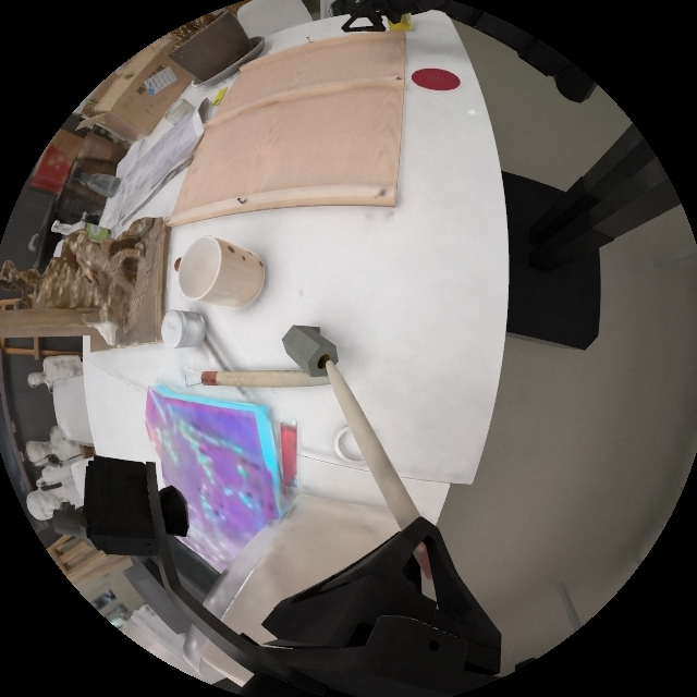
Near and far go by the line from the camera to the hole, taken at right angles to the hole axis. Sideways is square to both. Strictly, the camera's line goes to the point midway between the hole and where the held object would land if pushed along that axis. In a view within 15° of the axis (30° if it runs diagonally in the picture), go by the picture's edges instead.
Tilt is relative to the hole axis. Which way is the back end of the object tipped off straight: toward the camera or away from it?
The back end is tipped toward the camera.

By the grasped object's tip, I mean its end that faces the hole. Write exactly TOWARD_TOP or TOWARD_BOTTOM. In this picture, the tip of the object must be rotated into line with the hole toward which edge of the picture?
TOWARD_BOTTOM

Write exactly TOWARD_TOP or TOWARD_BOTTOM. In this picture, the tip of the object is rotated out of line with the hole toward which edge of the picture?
TOWARD_TOP

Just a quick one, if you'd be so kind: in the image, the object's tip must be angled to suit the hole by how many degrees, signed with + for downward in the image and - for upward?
+15.4°

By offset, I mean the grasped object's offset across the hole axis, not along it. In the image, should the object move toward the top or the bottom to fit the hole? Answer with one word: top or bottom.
bottom
